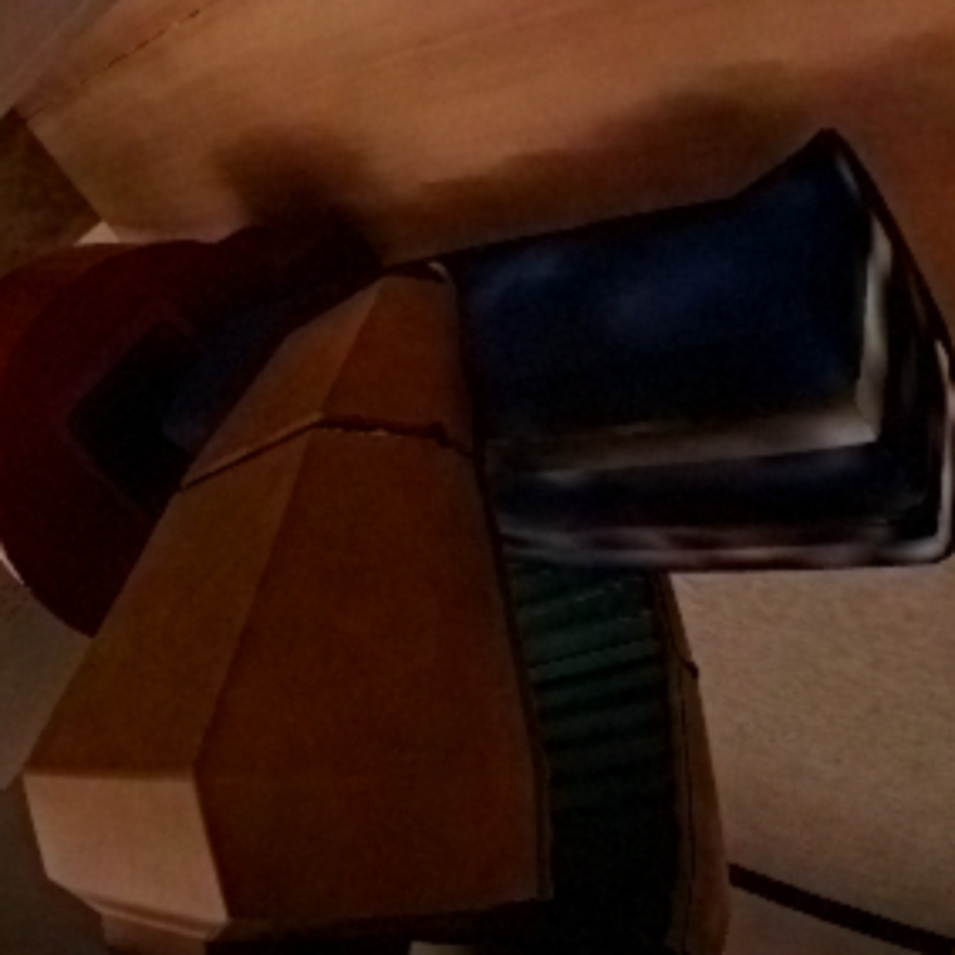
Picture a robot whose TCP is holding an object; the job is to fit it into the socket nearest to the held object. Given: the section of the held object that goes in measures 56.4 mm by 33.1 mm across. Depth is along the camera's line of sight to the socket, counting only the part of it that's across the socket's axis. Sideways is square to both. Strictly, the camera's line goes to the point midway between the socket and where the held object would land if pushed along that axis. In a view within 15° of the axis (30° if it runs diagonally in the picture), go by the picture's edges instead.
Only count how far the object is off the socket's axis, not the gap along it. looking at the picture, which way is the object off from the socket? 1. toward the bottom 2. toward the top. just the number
2
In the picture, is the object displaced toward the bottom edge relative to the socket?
No
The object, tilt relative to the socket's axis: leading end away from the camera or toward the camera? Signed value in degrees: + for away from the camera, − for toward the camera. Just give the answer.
6
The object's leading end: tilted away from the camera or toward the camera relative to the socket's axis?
away
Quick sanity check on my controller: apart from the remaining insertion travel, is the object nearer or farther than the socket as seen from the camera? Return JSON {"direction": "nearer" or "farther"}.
{"direction": "farther"}
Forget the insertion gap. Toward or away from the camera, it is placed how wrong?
Too far away from the camera
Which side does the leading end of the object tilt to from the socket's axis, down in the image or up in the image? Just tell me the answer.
down
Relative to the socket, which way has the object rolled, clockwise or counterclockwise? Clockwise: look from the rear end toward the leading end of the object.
counterclockwise
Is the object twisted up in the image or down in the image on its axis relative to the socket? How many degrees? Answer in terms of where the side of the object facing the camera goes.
down, 9°
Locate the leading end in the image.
[278, 443]
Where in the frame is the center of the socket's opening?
[192, 454]
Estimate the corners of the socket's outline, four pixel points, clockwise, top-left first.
[165, 312], [305, 477], [219, 582], [59, 424]
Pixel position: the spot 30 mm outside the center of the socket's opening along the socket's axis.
[260, 482]
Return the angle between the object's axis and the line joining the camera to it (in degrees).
32°
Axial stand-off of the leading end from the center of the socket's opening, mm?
14.7 mm
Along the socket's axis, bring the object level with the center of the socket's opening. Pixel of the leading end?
[244, 432]
